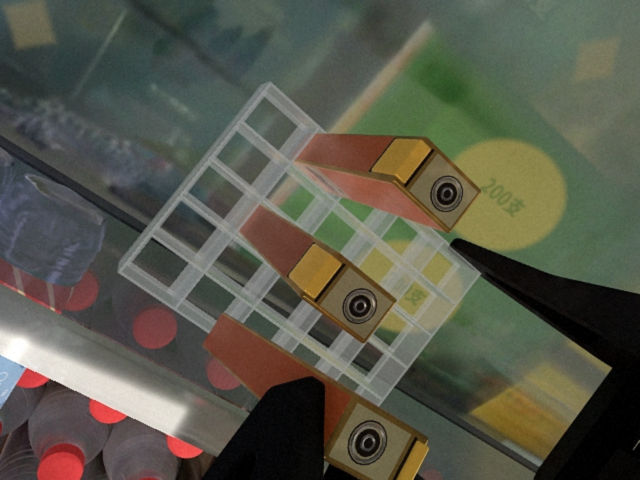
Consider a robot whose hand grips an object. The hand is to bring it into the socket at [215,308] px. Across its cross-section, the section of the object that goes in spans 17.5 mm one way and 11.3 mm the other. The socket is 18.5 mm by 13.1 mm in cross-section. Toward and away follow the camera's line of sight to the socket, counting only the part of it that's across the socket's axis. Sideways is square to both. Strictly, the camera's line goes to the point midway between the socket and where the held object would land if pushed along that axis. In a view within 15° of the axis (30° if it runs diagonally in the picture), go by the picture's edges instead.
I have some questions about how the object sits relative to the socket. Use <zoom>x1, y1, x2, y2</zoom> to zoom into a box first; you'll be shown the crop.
<zoom>70, 200, 350, 480</zoom>
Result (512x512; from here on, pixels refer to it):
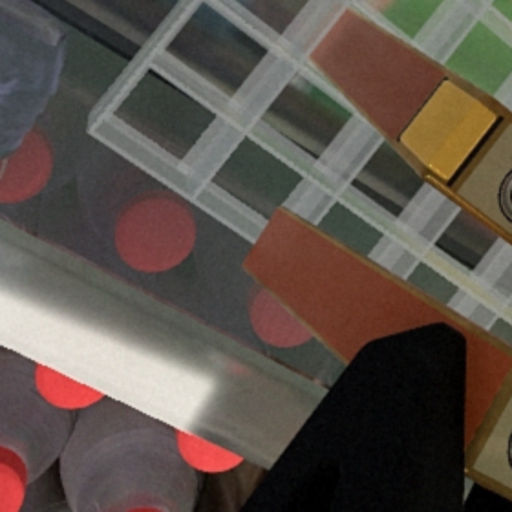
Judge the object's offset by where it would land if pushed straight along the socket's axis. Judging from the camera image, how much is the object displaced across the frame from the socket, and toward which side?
2 mm toward the right
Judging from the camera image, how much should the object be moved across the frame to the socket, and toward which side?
2 mm toward the left
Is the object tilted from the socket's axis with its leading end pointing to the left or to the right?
Left
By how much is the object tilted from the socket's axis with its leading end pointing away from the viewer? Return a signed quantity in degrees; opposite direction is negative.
5
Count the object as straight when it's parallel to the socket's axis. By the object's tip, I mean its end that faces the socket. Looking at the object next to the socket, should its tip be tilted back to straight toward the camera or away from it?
Its tip should be tilted back toward the camera.
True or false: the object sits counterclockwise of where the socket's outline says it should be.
True.
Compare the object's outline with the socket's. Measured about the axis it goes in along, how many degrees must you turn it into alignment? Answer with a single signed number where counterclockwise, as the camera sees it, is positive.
-3 degrees
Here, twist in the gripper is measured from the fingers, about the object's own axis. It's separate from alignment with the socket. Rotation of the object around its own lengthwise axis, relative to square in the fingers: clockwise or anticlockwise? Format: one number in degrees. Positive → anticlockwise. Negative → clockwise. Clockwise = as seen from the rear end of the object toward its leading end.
1
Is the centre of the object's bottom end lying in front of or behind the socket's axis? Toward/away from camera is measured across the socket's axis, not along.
Behind
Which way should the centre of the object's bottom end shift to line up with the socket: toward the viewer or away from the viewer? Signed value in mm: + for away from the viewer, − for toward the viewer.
-8
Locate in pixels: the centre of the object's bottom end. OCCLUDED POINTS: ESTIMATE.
(304, 260)
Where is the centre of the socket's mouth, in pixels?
(265, 198)
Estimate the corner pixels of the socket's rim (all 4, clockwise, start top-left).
(245, 135), (333, 197), (284, 259), (195, 199)
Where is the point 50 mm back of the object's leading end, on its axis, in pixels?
(426, 352)
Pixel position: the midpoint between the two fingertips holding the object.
(489, 375)
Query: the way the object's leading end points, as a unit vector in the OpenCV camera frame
[-0.42, -0.05, 0.91]
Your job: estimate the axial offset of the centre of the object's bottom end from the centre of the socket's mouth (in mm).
11 mm
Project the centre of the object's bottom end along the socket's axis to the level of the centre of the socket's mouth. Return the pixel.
(293, 237)
